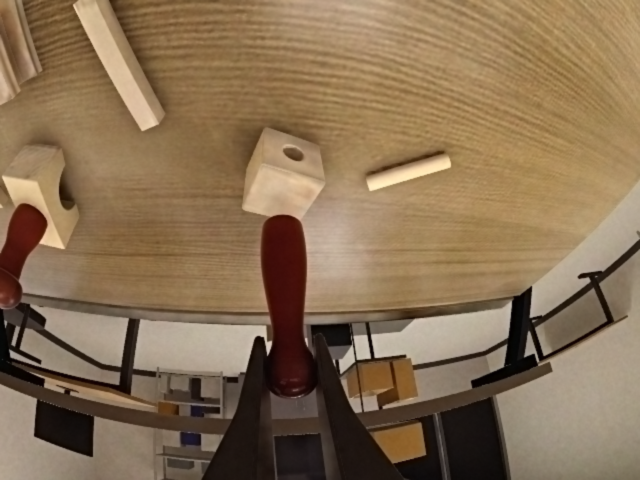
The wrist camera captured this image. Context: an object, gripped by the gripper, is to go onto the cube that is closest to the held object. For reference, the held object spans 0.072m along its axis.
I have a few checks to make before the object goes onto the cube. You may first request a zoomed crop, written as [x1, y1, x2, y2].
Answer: [90, 140, 350, 400]
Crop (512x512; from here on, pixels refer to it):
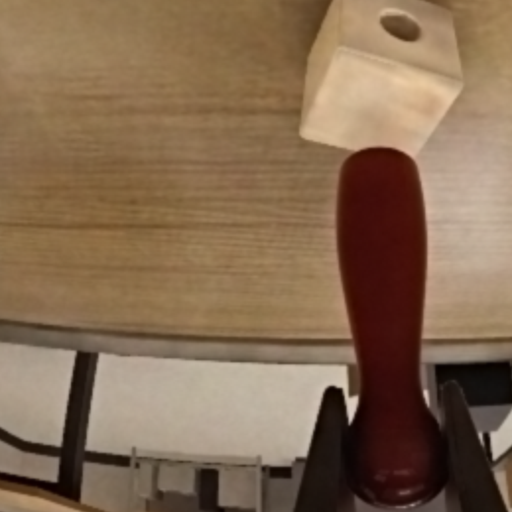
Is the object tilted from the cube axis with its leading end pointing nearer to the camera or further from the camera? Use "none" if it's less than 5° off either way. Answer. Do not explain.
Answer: none
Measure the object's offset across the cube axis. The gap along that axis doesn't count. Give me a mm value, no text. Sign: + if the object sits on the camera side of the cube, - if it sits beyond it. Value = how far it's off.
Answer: -7.6
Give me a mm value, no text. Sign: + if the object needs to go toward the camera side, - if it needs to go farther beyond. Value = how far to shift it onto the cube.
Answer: 7.6
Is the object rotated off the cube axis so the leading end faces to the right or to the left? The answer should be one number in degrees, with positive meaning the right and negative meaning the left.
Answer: -1
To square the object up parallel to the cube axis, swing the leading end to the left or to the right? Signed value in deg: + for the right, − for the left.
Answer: 1
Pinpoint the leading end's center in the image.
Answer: (378, 171)
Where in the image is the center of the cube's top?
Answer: (378, 113)
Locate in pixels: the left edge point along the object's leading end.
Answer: (338, 172)
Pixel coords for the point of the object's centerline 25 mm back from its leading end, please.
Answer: (382, 269)
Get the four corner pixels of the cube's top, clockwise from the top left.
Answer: (337, 48), (466, 87), (411, 167), (298, 139)
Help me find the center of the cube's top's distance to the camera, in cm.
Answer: 13.0 cm
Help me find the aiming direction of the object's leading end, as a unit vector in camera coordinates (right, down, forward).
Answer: [-0.10, -0.79, 0.60]
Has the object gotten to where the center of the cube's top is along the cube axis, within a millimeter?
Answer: no
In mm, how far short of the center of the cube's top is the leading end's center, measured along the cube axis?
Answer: 10.5 mm
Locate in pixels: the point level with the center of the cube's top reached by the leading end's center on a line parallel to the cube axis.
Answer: (378, 136)
